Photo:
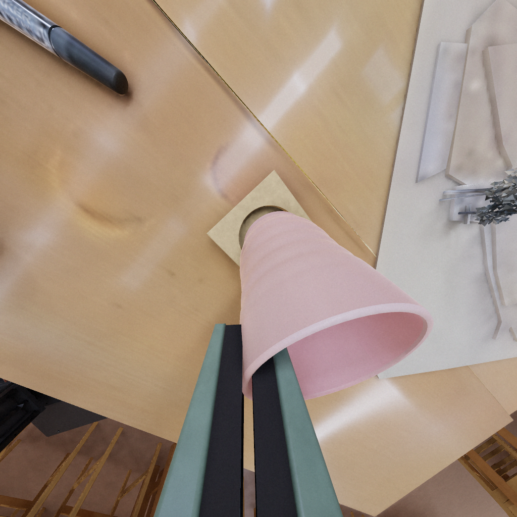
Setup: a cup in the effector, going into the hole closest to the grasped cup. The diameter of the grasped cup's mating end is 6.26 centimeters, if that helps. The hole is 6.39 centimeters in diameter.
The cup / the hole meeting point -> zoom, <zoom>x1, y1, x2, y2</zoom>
<zoom>120, 130, 410, 420</zoom>
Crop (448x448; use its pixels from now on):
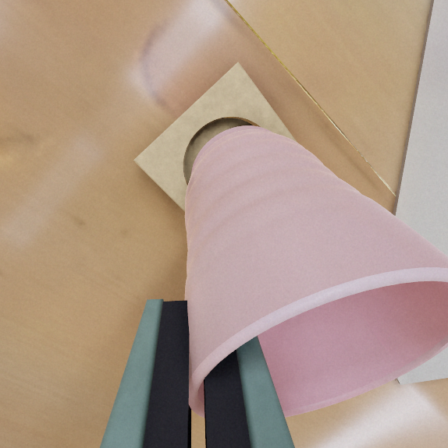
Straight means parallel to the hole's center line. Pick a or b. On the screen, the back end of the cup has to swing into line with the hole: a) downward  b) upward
b
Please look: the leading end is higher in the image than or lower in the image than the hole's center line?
lower
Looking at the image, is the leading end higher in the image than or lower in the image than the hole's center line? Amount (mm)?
1.9 mm lower
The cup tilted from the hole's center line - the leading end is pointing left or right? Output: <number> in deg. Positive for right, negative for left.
-4.4
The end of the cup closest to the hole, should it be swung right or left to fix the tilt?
It should be swung right.
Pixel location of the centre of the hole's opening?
(231, 166)
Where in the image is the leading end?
(240, 173)
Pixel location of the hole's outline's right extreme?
(277, 166)
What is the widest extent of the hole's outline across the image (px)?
96
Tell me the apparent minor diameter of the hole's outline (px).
93
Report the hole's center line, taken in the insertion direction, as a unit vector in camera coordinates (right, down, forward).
[-0.11, -0.26, 0.96]
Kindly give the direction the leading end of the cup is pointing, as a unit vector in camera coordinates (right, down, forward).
[-0.18, -0.57, 0.80]
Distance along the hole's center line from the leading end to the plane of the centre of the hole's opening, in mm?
Hard to tell from nearly end-on: about 7 to 24 mm. A look from the side would help.
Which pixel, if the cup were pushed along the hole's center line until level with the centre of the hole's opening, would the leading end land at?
(234, 169)
